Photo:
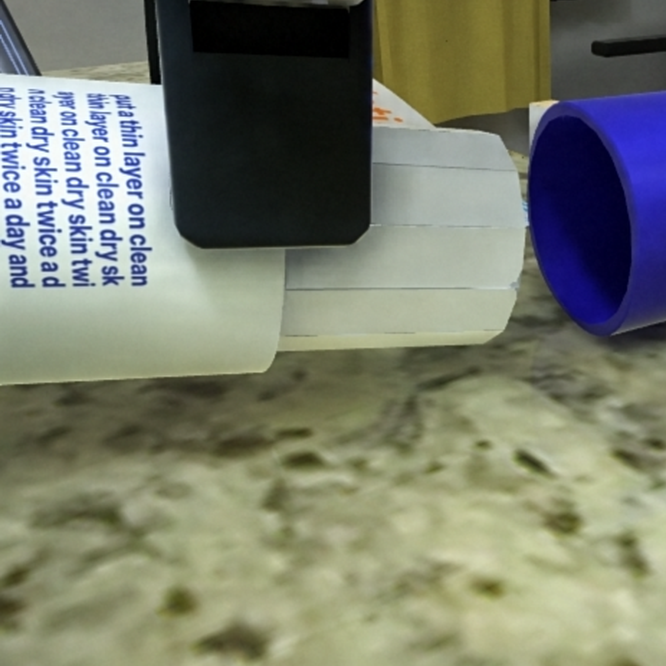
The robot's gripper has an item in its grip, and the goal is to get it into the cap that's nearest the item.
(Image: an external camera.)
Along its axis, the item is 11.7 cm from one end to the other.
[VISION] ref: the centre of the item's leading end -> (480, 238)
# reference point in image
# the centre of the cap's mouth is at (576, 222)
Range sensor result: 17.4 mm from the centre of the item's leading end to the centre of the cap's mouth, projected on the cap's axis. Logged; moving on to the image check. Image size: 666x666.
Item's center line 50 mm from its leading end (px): (128, 233)
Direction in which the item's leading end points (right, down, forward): [0.89, -0.06, 0.46]
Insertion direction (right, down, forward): [0.89, -0.23, 0.40]
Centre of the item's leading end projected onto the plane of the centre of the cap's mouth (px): (578, 220)
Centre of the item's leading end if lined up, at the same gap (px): (478, 240)

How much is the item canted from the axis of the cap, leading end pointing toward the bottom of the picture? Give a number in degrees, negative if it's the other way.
10

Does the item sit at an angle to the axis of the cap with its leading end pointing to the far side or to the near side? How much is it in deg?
Far side, 2°

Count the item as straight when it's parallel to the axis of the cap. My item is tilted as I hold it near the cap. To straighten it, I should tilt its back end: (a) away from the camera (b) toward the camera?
a

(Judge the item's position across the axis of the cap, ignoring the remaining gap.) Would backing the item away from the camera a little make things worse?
No

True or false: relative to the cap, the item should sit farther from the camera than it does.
True
